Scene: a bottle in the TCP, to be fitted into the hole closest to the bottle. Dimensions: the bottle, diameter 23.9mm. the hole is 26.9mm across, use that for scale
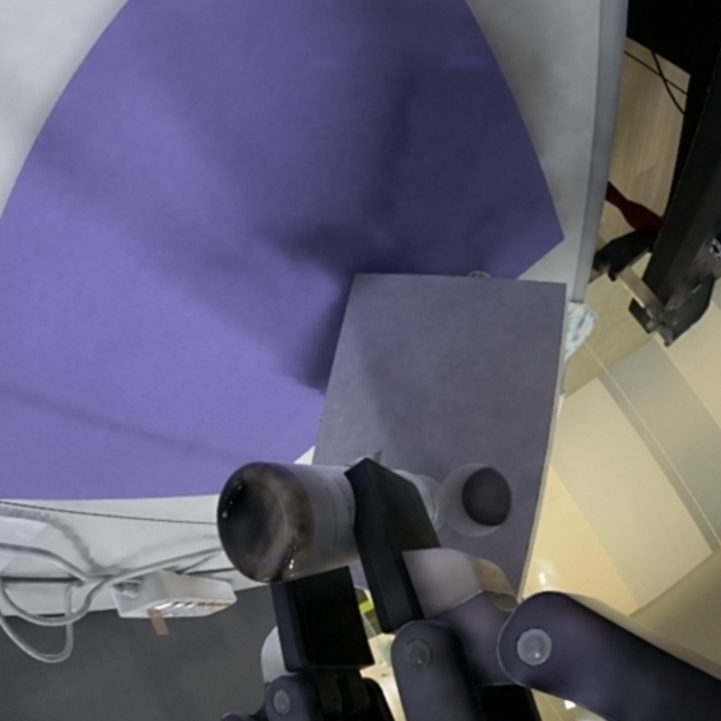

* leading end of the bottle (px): (420, 505)
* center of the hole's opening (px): (474, 499)
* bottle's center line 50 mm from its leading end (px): (335, 516)
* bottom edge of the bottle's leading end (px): (420, 536)
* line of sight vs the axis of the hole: 12°
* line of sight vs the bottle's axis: 24°
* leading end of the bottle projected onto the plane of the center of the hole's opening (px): (433, 503)
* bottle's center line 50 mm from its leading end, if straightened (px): (351, 514)
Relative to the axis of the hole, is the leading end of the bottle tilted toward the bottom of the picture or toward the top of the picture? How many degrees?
up, 1°
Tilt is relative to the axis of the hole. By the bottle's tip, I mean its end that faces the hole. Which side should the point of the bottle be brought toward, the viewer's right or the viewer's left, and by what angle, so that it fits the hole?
The viewer's left, 5°
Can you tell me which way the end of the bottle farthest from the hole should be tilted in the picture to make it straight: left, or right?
Right
